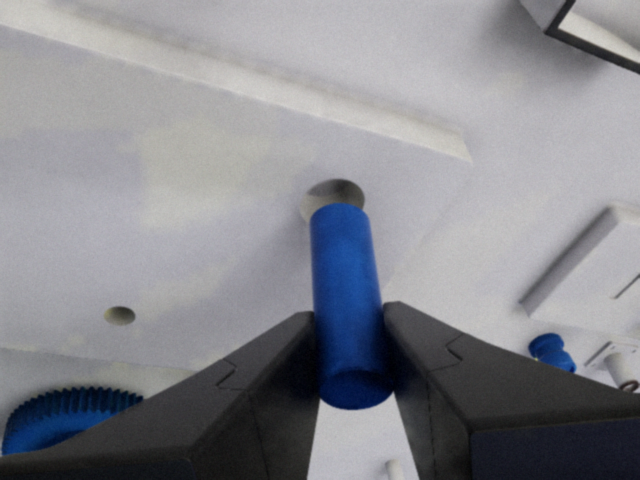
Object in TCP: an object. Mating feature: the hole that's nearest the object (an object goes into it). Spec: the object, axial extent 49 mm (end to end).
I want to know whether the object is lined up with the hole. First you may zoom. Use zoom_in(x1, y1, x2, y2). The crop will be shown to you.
zoom_in(150, 100, 530, 480)
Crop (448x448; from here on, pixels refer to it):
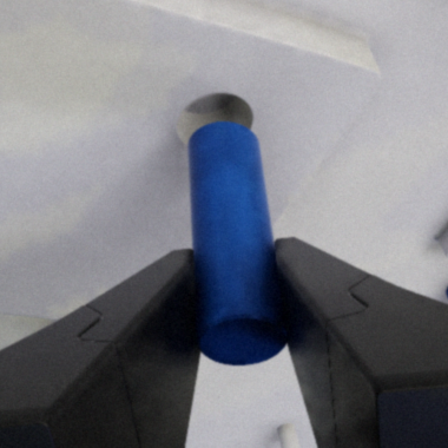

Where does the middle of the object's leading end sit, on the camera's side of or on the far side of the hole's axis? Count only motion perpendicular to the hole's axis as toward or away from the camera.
Camera's side

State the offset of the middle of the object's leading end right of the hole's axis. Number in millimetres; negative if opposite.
0.6

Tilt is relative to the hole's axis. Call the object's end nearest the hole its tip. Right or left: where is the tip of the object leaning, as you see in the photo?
right

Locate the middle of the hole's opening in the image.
(215, 123)

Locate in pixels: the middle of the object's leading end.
(223, 146)

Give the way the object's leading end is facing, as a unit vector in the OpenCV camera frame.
[-0.04, -0.70, 0.71]

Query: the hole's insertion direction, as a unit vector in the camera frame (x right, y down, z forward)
[-0.15, -0.69, 0.71]

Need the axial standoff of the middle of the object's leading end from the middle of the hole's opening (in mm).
9.8

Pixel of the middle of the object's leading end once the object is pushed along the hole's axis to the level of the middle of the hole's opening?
(216, 117)
